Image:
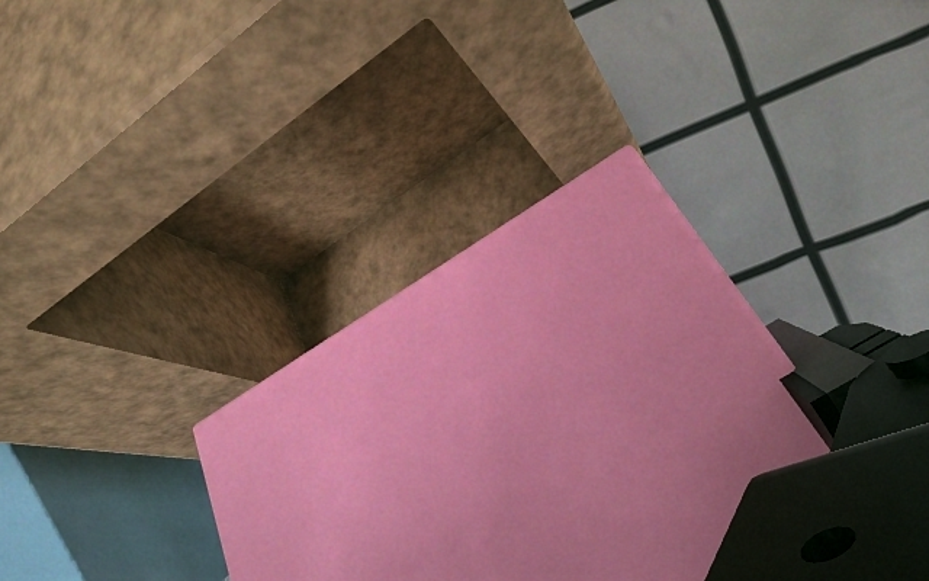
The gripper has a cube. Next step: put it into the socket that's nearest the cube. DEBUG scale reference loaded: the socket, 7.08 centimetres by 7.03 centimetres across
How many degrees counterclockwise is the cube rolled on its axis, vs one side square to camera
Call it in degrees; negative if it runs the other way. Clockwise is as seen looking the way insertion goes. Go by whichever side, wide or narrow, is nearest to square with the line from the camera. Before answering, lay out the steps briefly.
Across its leading end, its midline runs from [327, 459] to [672, 248]
Square to the camera, that would run from [307, 451] to [674, 267]
So it's rolled about 12° counterclockwise
Final answer: 12
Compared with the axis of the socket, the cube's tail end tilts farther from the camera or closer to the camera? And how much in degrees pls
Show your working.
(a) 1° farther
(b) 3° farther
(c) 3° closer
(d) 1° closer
If it were straight, the cube would be seen about 70° from end-on
It's seen about 67° from end-on
Its tail end leans 70 - 67 = 3° closer to the camera, so its leading end points farther from the camera
Final answer: c
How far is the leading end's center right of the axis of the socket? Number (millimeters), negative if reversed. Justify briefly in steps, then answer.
Leading end at [491, 358], socket at [358, 265]
Gap along the axis ≈ 21.7 mm
Pushed straight in, it lands at [442, 258]
Its miss has a component of 80.1 px right
Scale that way ≈ 5.67 px/mm
Offset = 80.1 / 5.67 = 14.1 mm
Final answer: 14.1
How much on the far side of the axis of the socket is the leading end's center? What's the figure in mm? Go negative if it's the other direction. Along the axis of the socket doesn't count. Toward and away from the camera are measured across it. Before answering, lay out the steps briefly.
Leading end at [491, 358], socket at [358, 265]
Gap along the axis ≈ 21.7 mm
Pushed straight in, it lands at [442, 258]
Its miss has a component of 28.1 px farther from the camera
Scale that way ≈ 2.85 px/mm
Offset = 28.1 / 2.85 = 9.9 mm
Final answer: 9.9
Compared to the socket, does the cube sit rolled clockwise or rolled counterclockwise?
clockwise
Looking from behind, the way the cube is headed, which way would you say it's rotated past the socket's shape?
Clockwise.
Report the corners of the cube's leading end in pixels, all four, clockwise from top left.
[188, 425], [629, 139], [698, 313], [415, 480]
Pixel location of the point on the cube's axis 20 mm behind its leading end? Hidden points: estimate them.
[544, 464]
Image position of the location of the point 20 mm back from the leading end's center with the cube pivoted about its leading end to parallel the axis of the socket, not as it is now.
[543, 466]
